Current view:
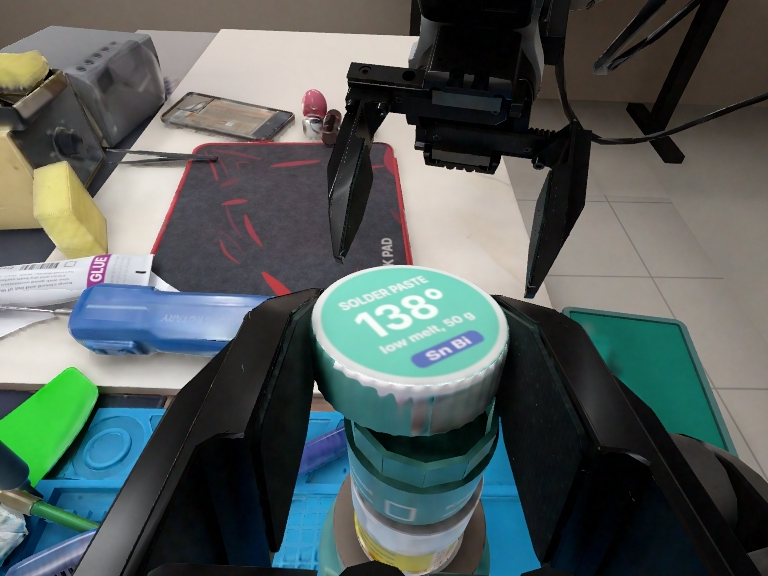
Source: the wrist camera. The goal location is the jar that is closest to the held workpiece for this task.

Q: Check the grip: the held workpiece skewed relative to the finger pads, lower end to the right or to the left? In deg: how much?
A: left, 1°

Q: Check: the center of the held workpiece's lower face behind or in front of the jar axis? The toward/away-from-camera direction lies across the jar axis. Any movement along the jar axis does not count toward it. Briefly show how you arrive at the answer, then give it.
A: Lower end at (405, 361), jar at (424, 393)
Gap along the axis ≈ 6.6 mm
Pushed straight on, it lands at (404, 379)
Its miss has a component of 11.2 px away from the viewer
Scale that way ≈ 4.06 px/mm
Offset = 11.2 / 4.06 = 2.8 mm
=> behind

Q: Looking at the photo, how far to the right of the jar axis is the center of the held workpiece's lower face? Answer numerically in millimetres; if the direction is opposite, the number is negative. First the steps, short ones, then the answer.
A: Lower end at (405, 361), jar at (424, 393)
Gap along the axis ≈ 6.6 mm
Pushed straight on, it lands at (404, 379)
Its miss has a component of 22.5 px to the left
Scale that way ≈ 4.72 px/mm
Offset = 22.5 / 4.72 = 4.8 mm
=> -4.8

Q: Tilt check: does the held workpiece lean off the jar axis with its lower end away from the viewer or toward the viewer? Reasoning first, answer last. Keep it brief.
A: If it were straight, the held workpiece would be seen about 35° from end-on
It's seen about 47° from end-on
Its top leans 47 - 35 = 12° away from the viewer, so its lower end points toward the viewer
=> toward

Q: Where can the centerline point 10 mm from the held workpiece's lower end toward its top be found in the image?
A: (409, 323)

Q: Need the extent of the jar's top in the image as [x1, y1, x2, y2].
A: [347, 332, 502, 470]

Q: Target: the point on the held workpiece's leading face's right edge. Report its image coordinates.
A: (499, 374)

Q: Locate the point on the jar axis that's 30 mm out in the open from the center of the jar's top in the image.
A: (440, 297)

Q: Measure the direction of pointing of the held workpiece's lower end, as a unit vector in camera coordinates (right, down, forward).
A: [-0.04, 0.83, 0.56]

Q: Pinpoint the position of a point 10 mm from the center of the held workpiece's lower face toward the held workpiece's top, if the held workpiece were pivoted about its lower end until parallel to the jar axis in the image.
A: (408, 331)

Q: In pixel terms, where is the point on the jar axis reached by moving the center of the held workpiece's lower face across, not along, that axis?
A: (427, 376)

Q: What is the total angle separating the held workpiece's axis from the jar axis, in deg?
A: 12°
